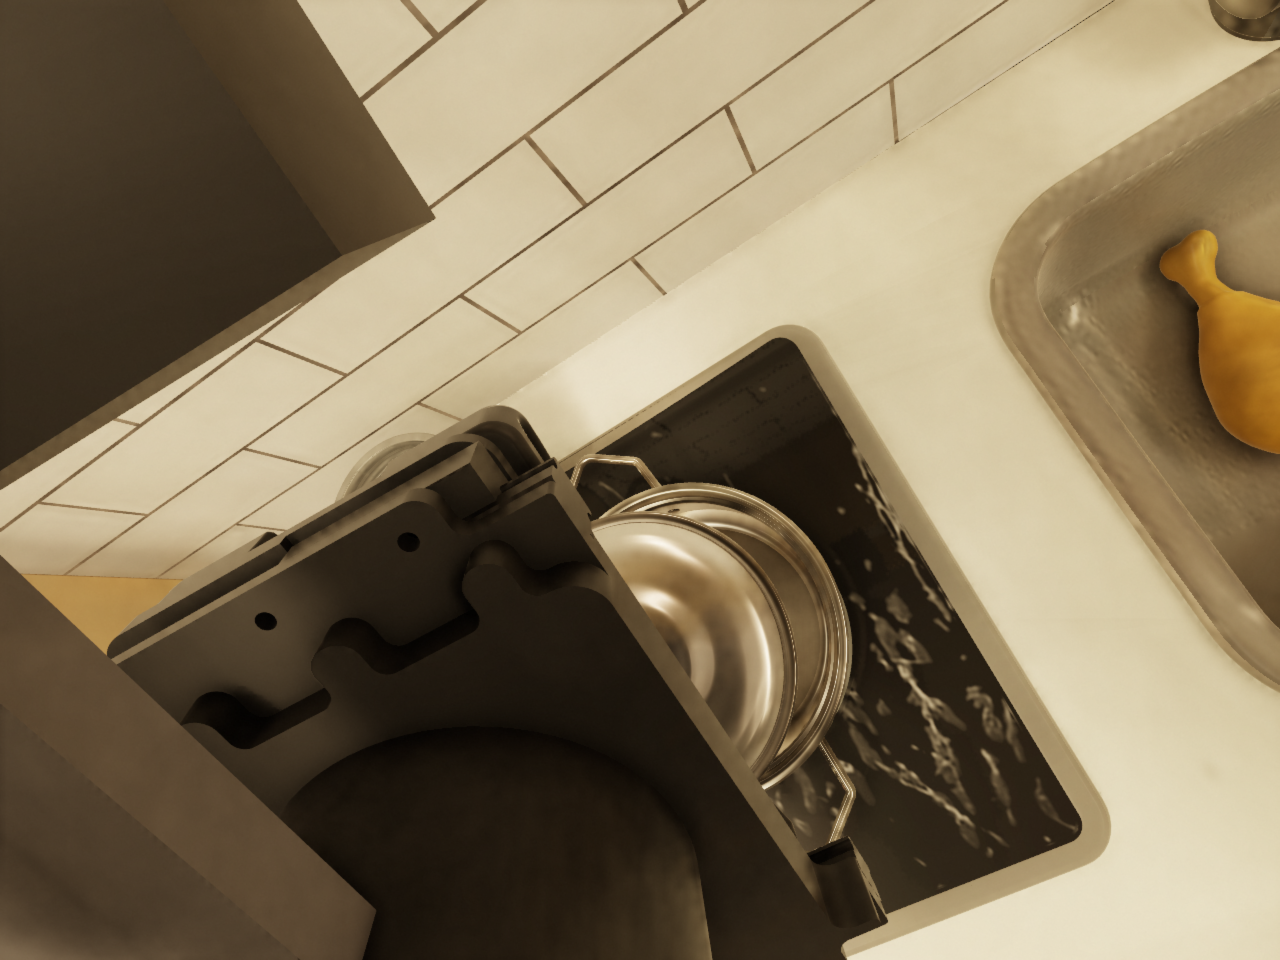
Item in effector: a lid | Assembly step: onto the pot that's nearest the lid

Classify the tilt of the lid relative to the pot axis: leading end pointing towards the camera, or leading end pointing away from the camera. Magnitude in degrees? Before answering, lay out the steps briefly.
Leading end at (641, 664)
10 mm back along its center line: (632, 666)
If it were straight, that would be at (628, 666)
The difference has a component of 3.8 px towards the camera
At about 3.28 px/mm, that's 3.8 / 3.28 = 1.2 mm
Its back end leans asin(1.2 / 10) = 7° that way, so its leading end points away from the camera
Answer: away, 7°
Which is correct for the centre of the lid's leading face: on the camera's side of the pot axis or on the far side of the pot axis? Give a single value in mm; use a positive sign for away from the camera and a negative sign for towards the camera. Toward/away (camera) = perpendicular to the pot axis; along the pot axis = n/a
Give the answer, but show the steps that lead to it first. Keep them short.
Leading end at (641, 664), pot at (685, 638)
Gap along the axis ≈ 17.7 mm
Pushed straight on, it lands at (661, 660)
Its miss has a component of 27.0 px away from the camera
Scale that way ≈ 3.0 px/mm
Offset = 27.0 / 3.0 = 9.0 mm
Answer: 9.0
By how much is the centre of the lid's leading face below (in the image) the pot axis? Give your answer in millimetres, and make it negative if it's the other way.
5.3
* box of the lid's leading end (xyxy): [499, 512, 797, 828]
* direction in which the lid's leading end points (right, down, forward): [0.25, 0.17, 0.95]
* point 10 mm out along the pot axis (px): (674, 640)
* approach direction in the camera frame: [0.36, 0.15, 0.92]
